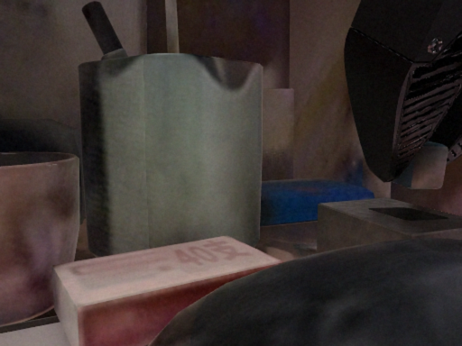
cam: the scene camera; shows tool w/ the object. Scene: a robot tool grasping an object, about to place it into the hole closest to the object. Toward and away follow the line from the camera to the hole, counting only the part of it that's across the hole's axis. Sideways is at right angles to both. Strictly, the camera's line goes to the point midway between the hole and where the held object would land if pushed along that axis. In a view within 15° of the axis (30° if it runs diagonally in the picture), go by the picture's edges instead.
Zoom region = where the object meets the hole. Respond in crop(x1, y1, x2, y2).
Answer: crop(292, 100, 462, 270)
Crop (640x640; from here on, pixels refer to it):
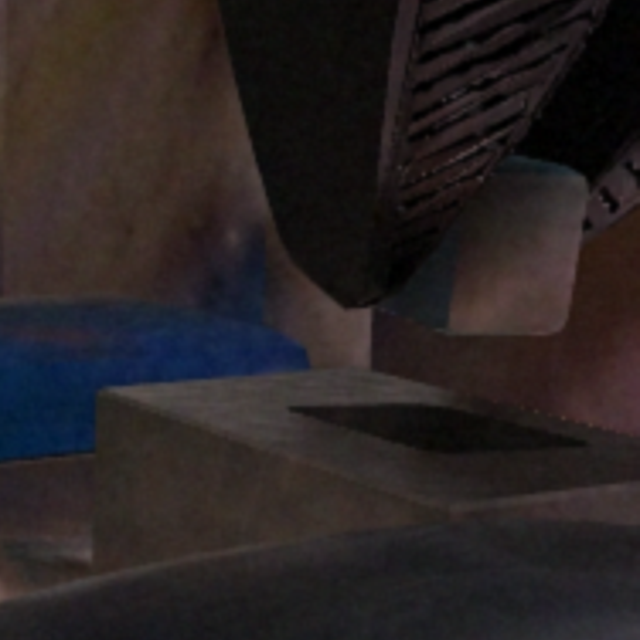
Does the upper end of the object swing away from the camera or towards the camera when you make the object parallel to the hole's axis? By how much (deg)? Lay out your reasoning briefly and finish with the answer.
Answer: If it were straight, the object would be seen about 82° from end-on
It's seen about 77° from end-on
Its upper end leans 82 - 77 = 5° towards the camera, so its leading end points away from the camera
Answer: Away, 5°
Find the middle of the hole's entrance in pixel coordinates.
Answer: (431, 425)
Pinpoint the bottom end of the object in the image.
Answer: (436, 314)
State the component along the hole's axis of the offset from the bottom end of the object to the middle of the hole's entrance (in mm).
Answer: 10.9 mm
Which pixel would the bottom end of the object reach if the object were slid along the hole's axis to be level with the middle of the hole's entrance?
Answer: (431, 425)
